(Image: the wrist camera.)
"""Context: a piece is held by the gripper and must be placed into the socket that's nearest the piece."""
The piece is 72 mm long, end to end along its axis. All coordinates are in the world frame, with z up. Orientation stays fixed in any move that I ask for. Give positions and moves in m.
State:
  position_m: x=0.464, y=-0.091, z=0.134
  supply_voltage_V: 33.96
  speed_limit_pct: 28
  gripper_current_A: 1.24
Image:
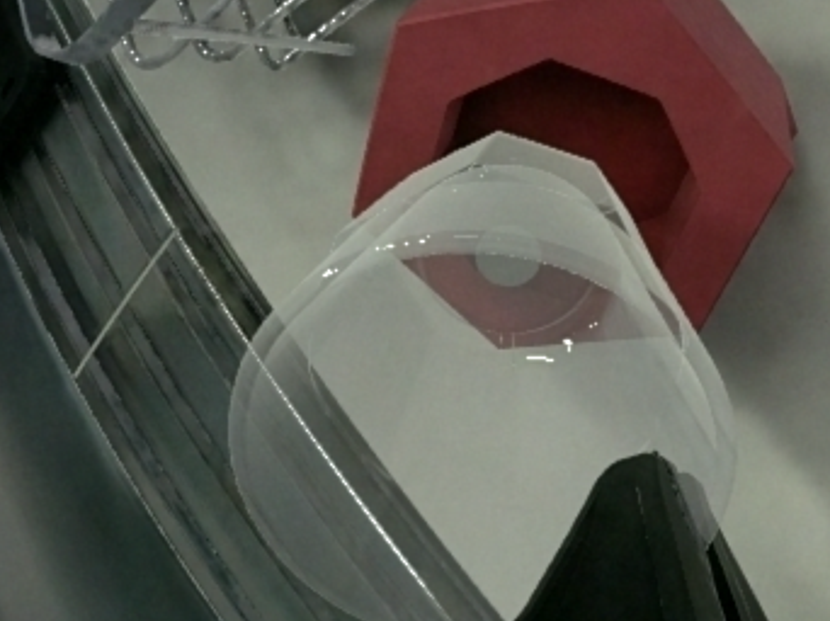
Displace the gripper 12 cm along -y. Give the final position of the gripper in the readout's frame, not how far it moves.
x=0.464, y=-0.211, z=0.134
